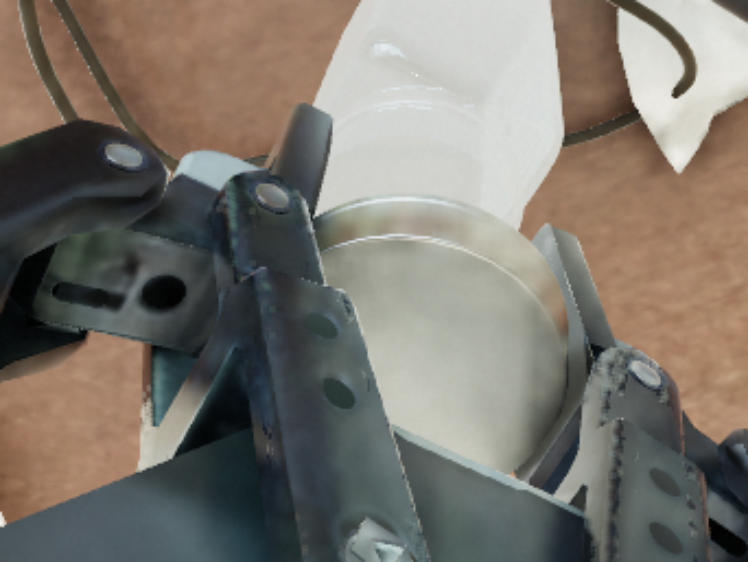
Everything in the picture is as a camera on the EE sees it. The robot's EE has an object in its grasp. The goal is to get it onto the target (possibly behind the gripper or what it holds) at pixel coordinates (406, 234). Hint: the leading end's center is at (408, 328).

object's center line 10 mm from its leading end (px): (404, 374)
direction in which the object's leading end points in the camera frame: [0.05, -0.35, 0.94]
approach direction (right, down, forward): [0.07, -0.37, 0.92]
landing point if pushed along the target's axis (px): (419, 236)
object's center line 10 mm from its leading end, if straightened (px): (403, 376)
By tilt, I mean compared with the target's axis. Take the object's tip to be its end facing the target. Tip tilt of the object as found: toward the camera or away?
As found, the tip is tilted 2° away from the camera.
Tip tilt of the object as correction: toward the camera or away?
As correction, the tip should be tilted 2° toward the camera.
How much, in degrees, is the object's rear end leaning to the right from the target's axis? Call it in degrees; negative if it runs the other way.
1
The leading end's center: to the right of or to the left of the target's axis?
right
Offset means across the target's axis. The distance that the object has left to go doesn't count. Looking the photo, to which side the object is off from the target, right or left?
Right
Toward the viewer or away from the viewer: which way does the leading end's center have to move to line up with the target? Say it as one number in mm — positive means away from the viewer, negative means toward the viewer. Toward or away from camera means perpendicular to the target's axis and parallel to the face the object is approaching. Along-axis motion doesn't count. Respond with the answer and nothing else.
-0.1
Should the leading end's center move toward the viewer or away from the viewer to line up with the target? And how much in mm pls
toward, 0.1 mm
